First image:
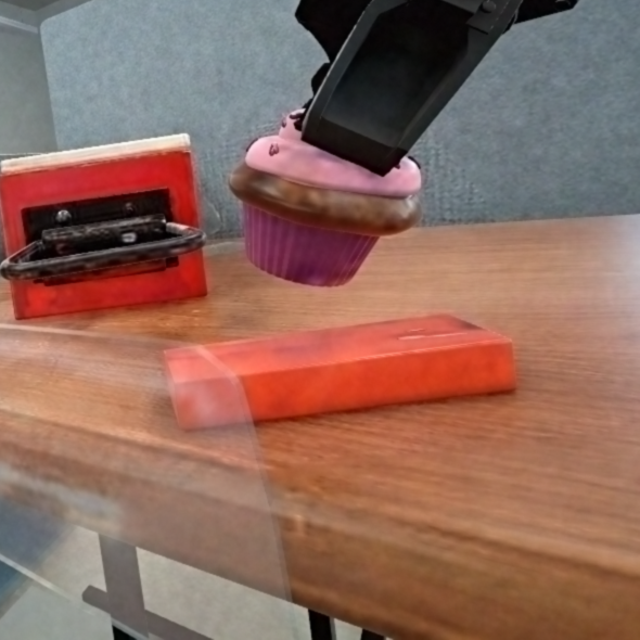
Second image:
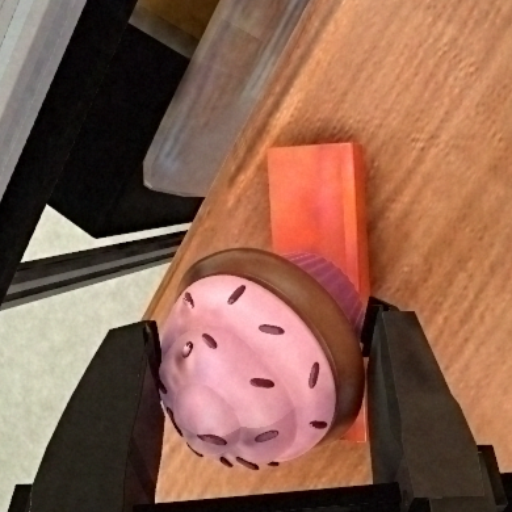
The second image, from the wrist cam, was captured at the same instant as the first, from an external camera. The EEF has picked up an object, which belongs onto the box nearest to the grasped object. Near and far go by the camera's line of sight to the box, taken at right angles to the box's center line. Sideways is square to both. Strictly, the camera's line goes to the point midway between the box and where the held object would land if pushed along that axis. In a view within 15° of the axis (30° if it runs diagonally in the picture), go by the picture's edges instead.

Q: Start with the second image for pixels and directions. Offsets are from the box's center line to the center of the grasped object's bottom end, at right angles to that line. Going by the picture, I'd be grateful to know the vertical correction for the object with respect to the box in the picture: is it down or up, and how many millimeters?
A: Down, 2.5 mm
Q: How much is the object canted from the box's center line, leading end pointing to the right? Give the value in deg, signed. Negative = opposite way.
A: +12.8
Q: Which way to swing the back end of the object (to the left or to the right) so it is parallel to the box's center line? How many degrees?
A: 12.8° right
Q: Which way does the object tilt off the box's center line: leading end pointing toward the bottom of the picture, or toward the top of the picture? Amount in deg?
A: 15.5° up
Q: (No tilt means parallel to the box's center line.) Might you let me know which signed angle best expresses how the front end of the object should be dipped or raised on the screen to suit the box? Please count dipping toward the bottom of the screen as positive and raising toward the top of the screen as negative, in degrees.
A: +15.5°
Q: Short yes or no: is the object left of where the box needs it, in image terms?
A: No
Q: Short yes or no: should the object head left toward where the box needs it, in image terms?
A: Yes
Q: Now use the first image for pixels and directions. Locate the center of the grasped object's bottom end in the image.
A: (296,267)
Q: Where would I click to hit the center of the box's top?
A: (320,344)
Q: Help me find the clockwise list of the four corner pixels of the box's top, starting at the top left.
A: (161,348), (445,312), (516,338), (173,381)
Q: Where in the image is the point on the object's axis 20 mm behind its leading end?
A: (312,205)
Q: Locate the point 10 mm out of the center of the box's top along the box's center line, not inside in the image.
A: (316,311)
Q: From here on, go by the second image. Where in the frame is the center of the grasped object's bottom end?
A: (314,303)
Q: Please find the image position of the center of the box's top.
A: (316,294)
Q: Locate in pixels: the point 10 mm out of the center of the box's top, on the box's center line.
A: (306,300)
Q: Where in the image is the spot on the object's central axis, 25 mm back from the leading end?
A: (263,351)
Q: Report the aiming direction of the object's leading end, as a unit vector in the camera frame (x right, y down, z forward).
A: [0.49, -0.32, 0.81]
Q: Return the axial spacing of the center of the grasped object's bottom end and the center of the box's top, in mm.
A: 22.8
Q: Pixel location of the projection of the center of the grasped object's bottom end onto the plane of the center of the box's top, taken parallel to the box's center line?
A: (335,287)
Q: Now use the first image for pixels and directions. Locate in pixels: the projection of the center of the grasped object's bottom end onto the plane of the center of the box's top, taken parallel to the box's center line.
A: (304,338)
